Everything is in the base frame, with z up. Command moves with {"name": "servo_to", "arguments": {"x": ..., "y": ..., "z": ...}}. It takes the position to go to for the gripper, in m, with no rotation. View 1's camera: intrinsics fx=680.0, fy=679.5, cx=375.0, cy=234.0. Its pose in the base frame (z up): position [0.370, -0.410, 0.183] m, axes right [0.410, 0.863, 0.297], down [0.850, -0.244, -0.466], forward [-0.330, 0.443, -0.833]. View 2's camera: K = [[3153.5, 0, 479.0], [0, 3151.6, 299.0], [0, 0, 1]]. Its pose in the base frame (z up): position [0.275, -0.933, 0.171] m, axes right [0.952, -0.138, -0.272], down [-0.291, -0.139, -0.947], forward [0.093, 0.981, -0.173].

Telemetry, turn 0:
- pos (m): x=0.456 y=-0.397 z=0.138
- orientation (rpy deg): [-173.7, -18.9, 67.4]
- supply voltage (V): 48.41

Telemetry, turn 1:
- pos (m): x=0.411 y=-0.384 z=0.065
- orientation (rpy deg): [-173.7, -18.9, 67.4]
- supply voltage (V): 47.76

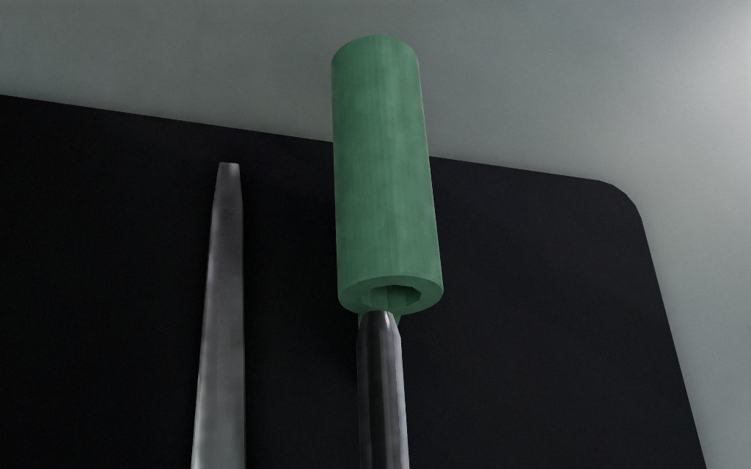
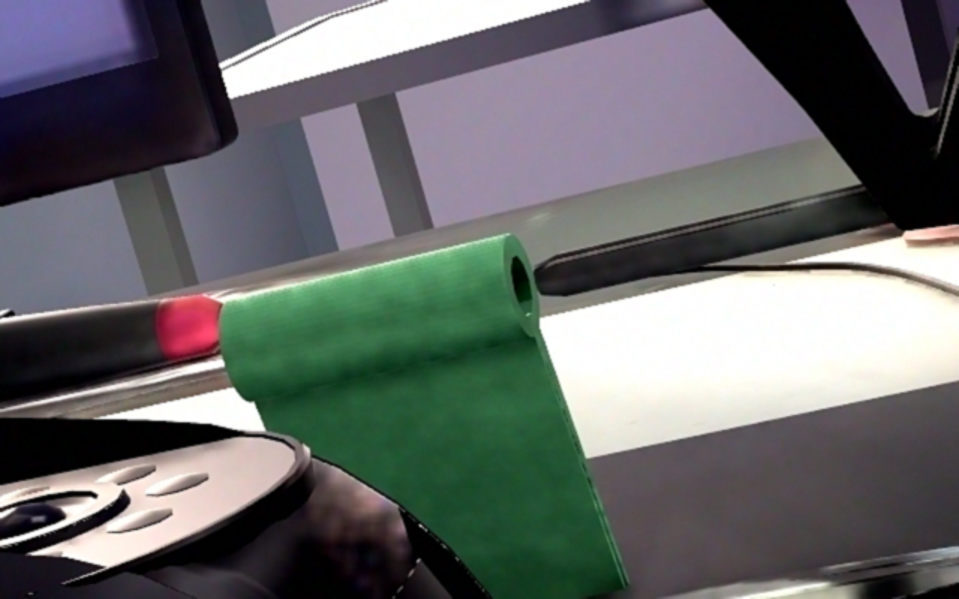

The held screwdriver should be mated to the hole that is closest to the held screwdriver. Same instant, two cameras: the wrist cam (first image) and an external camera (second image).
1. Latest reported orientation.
[-173.7, -18.9, 67.4]
